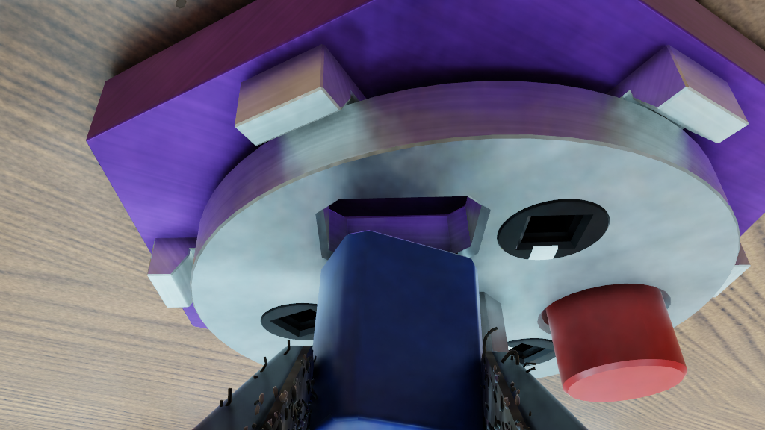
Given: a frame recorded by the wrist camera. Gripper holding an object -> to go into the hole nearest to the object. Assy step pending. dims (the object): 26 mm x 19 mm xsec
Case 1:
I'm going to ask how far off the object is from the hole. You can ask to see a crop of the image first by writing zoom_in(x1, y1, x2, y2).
zoom_in(280, 100, 600, 420)
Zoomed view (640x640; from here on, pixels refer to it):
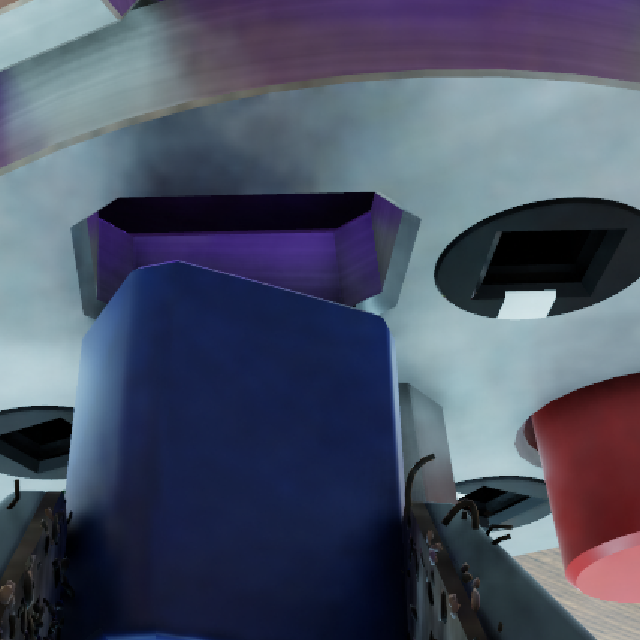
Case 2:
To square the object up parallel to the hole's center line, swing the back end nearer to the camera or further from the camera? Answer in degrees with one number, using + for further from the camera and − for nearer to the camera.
1
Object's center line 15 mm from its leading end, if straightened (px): [246, 482]
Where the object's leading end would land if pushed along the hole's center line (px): [236, 307]
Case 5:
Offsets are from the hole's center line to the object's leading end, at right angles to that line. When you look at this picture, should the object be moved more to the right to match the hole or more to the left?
right
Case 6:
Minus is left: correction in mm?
0.9 mm
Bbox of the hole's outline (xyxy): [78, 196, 410, 330]
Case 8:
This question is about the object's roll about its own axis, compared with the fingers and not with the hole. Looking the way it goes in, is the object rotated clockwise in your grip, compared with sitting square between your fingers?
Yes
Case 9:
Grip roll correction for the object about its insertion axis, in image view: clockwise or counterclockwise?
counterclockwise
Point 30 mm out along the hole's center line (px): [265, 604]
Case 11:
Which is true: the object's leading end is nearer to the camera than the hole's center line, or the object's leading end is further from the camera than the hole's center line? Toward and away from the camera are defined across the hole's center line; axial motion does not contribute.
Further
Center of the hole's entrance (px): [243, 269]
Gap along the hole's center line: 2.5 mm
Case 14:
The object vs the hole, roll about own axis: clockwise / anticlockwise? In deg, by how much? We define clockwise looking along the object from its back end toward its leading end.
23° clockwise
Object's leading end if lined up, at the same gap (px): [244, 293]
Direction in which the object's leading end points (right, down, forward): [0.04, -0.82, 0.58]
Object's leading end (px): [237, 330]
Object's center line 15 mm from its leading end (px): [234, 481]
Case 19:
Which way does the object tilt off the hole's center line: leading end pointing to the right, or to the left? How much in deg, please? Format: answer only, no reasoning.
4° right
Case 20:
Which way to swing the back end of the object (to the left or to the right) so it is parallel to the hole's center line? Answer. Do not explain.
Right
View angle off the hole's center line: 58°
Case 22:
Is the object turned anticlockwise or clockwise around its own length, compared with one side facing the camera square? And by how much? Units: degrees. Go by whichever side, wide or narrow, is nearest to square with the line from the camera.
24° clockwise
